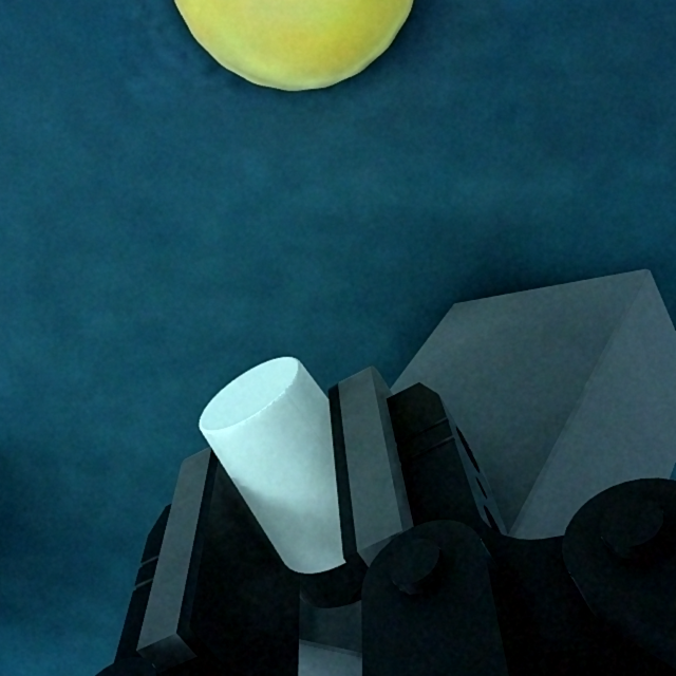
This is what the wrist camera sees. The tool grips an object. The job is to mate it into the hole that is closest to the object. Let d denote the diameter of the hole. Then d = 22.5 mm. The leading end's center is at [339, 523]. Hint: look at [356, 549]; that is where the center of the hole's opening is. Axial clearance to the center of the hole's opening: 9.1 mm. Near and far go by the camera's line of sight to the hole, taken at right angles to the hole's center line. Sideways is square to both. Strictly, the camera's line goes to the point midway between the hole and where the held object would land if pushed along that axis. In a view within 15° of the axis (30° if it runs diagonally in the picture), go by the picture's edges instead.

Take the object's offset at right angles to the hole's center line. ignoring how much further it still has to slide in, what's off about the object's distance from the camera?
it's too close
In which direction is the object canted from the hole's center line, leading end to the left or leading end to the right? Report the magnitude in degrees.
Right, 0.2 degrees
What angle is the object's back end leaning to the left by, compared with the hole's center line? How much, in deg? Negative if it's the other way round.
+0.2
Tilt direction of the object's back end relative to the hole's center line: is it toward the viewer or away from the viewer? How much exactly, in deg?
Away, 0.5 degrees
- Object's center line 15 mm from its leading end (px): [285, 445]
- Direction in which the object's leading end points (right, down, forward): [0.49, 0.79, 0.35]
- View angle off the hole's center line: 55.9 degrees
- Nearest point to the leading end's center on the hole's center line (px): [327, 506]
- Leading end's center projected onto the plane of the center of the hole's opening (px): [369, 567]
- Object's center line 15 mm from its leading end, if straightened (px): [285, 445]
